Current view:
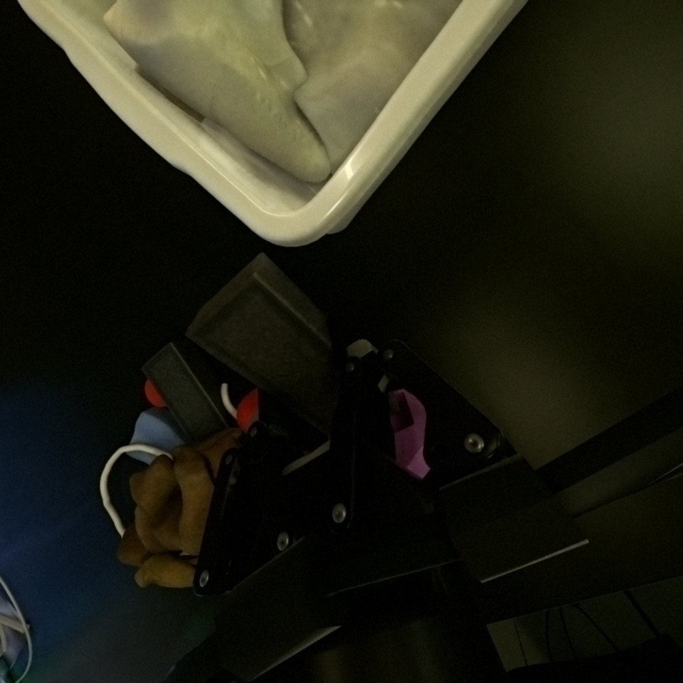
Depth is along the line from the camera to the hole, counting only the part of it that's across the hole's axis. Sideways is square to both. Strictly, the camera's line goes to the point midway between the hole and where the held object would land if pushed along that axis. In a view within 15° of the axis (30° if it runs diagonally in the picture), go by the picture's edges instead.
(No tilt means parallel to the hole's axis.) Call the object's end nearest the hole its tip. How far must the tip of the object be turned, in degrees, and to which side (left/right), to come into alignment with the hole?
5 degrees, left

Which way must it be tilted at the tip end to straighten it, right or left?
left

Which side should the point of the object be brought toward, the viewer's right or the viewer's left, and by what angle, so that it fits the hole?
The viewer's left, 5°

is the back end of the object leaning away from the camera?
no

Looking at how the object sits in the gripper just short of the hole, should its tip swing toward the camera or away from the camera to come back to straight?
Its tip should swing 2° toward the camera.

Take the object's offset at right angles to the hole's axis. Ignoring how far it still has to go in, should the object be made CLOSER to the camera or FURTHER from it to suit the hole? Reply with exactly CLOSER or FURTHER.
CLOSER
